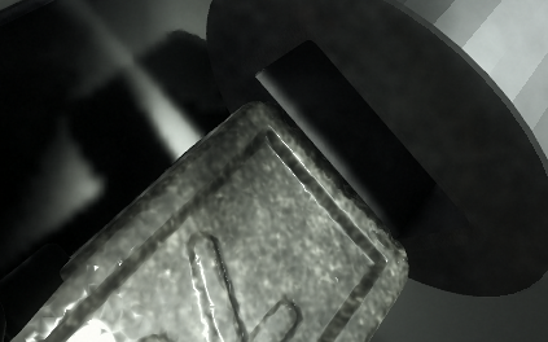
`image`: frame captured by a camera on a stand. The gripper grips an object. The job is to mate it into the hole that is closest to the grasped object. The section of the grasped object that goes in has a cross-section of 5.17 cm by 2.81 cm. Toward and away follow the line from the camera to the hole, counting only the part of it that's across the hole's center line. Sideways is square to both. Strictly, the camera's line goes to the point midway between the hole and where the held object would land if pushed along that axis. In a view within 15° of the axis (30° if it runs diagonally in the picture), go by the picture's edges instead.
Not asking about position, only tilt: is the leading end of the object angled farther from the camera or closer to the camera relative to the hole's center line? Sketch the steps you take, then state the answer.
Leading end at [313, 186]
30 mm back along its center line: [228, 286]
If it were straight, that would be at [223, 288]
The difference has a component of 4.4 px closer to the camera
At about 1.27 px/mm, that's 4.4 / 1.27 = 3.5 mm
Its rear end leans asin(3.5 / 30) = 7° that way, so its leading end points farther from the camera
Final answer: farther
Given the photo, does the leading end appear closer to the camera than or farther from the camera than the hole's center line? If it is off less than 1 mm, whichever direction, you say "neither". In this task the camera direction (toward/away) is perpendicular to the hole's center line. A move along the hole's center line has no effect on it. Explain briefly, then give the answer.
Leading end at [313, 186], hole at [356, 146]
Gap along the axis ≈ 8.4 mm
Pushed straight in, it lands at [335, 161]
Its miss has a component of 25.8 px farther from the camera
Scale that way ≈ 2.09 px/mm
Offset = 25.8 / 2.09 = 12.3 mm
Final answer: farther
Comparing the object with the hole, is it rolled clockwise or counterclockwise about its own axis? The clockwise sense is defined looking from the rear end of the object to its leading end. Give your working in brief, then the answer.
Across its leading end, its midline runs from [249, 115] to [378, 257]
Matched to the hole, that would run from [251, 113] to [375, 258]
So it's rolled about 3° counterclockwise
Final answer: counterclockwise
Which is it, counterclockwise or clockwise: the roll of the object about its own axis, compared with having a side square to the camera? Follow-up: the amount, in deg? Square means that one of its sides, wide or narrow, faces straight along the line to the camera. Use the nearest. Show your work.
Across its leading end, its midline runs from [249, 115] to [378, 257]
Square to the camera, that would run from [243, 123] to [387, 252]
So it's rolled about 11° clockwise
Final answer: clockwise, 11 degrees
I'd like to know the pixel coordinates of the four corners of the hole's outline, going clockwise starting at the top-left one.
[254, 75], [307, 34], [475, 227], [397, 238]
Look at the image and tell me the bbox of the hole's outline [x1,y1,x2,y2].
[254, 34, 475, 238]
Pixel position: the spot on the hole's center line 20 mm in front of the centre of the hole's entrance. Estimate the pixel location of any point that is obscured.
[300, 210]
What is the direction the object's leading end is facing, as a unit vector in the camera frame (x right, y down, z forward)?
[0.56, -0.51, 0.66]
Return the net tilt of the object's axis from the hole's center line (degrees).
7 degrees
